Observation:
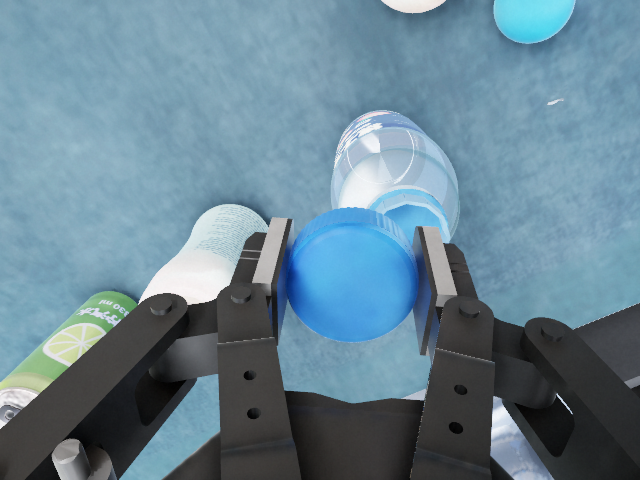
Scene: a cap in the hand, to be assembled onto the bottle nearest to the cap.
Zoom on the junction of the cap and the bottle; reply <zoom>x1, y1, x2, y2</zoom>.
<zoom>110, 0, 490, 380</zoom>
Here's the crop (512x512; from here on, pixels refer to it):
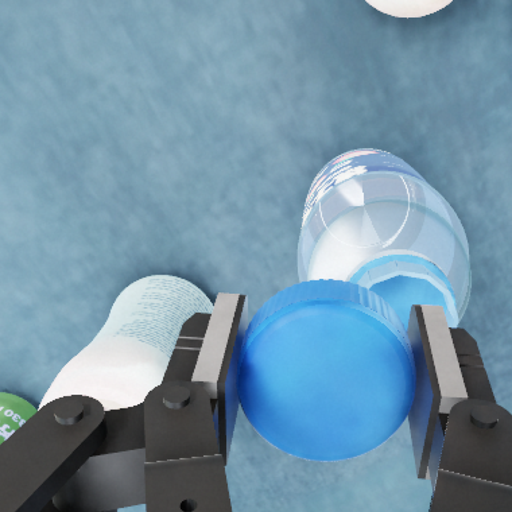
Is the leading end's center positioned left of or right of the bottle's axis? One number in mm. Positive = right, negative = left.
-21.8
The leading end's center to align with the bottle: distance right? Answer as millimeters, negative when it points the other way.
21.8
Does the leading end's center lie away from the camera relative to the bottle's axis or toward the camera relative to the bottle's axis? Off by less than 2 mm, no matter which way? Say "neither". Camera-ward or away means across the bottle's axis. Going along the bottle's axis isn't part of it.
toward
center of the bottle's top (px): [401, 323]
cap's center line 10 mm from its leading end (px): [325, 377]
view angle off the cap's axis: 24°
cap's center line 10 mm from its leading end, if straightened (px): [326, 376]
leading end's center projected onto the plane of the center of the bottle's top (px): [323, 295]
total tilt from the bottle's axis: 1°
